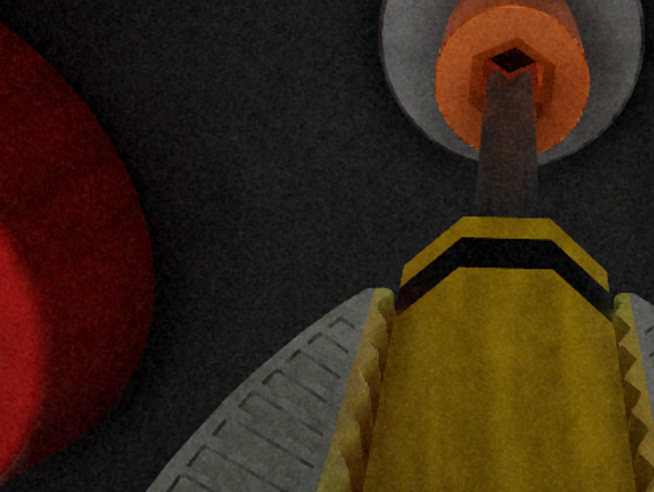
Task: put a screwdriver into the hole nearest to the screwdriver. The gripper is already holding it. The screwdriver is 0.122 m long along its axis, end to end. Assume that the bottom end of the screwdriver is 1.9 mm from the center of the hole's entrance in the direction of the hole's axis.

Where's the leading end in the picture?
(509, 87)
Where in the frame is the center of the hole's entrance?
(511, 84)
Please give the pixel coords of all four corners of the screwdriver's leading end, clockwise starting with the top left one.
(488, 67), (531, 68), (530, 108), (488, 106)
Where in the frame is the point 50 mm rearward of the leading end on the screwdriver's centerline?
(506, 235)
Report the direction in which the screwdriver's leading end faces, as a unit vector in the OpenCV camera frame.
[-0.01, -0.53, 0.85]
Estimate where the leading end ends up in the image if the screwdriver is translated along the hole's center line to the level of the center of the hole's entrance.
(509, 85)
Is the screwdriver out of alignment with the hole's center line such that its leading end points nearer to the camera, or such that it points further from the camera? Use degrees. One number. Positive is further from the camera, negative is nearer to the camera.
-7
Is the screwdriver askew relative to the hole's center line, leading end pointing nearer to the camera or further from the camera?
Nearer
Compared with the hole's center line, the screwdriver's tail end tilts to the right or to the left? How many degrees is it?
0°
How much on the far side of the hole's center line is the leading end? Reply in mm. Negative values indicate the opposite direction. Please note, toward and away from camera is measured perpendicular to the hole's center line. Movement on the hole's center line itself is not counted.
0
